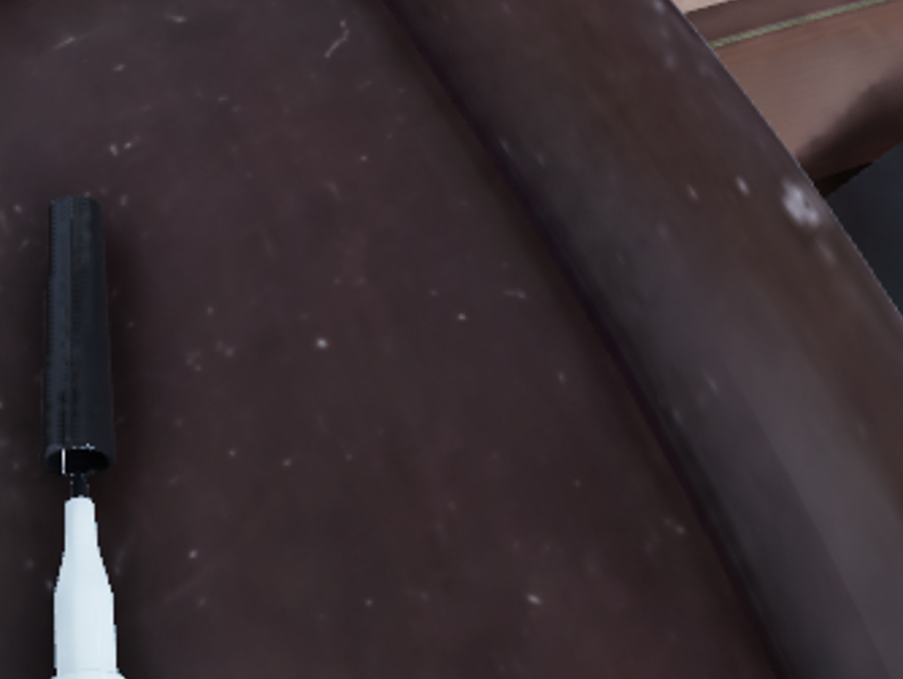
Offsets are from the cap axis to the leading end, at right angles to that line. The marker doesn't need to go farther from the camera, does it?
No, it doesn't.

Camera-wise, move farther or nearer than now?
Nearer

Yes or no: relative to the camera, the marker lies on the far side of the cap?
Yes

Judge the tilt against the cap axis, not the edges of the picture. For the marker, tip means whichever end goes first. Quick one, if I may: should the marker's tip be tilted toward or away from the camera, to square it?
Toward

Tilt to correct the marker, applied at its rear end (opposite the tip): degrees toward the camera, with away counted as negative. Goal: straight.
-4.3°
